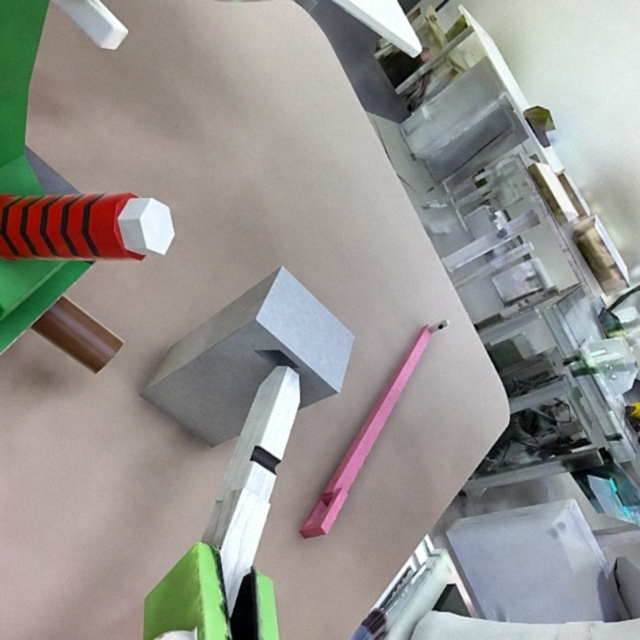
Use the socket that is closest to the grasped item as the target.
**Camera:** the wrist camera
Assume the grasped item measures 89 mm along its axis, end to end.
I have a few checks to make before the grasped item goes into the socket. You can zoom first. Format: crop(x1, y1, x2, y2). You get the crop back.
crop(220, 330, 390, 500)
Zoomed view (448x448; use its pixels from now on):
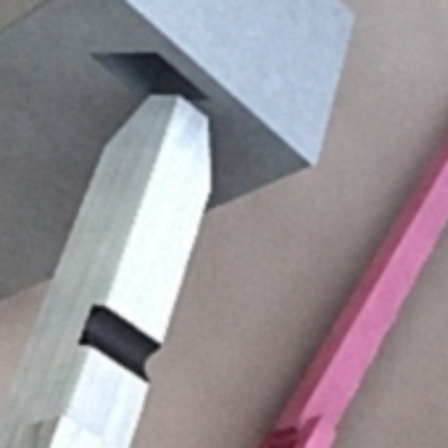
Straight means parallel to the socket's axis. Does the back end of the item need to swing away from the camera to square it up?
No
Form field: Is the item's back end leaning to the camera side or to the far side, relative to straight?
The back end leans 3° to the far side.
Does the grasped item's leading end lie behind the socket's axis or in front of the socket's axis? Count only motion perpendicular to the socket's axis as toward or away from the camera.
behind
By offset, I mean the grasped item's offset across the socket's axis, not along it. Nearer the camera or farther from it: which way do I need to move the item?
Nearer the camera.
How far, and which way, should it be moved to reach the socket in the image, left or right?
5.9 mm left
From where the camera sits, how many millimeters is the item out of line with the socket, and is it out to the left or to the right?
5.9 mm, to the right
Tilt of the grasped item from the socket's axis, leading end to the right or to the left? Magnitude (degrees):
1 degree left
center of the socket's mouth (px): (150, 76)
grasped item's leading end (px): (179, 105)
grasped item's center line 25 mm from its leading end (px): (131, 241)
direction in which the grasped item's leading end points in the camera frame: [0.23, -0.70, 0.68]
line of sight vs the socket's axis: 50 degrees
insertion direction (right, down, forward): [0.23, -0.65, 0.72]
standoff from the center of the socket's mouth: 2.0 mm
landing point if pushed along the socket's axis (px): (183, 96)
